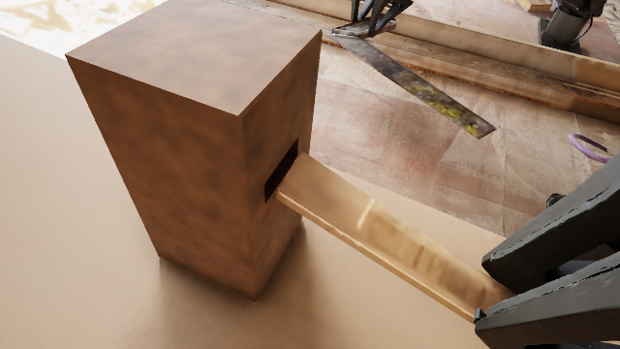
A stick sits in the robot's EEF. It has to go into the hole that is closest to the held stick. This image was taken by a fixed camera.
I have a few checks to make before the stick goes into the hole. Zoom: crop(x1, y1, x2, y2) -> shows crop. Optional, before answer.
crop(210, 59, 500, 349)
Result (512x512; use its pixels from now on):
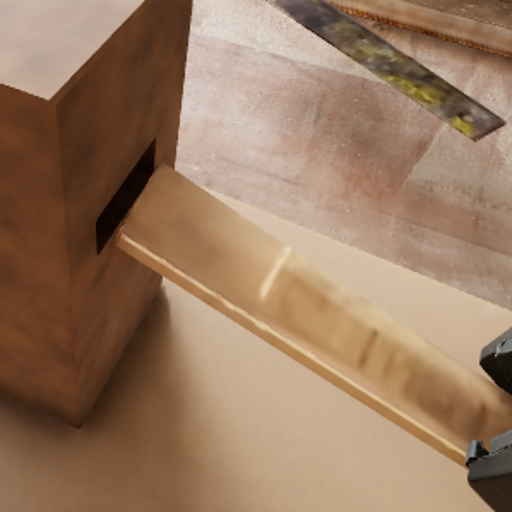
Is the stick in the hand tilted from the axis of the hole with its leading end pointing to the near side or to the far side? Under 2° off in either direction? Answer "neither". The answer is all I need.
Near side
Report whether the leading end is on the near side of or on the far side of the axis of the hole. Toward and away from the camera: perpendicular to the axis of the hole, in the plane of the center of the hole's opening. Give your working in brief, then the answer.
Leading end at (134, 197), hole at (127, 194)
Gap along the axis ≈ 2.0 mm
Pushed straight in, it lands at (122, 193)
Its miss has a component of 4.9 px to the near side
Scale that way ≈ 1.82 px/mm
Offset = 4.9 / 1.82 = 2.7 mm
Answer: Near side
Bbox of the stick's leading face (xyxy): [105, 159, 161, 238]
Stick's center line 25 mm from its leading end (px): (268, 282)
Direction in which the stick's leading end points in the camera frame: [-0.84, -0.54, 0.04]
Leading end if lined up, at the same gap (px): (138, 198)
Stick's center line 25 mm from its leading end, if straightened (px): (284, 254)
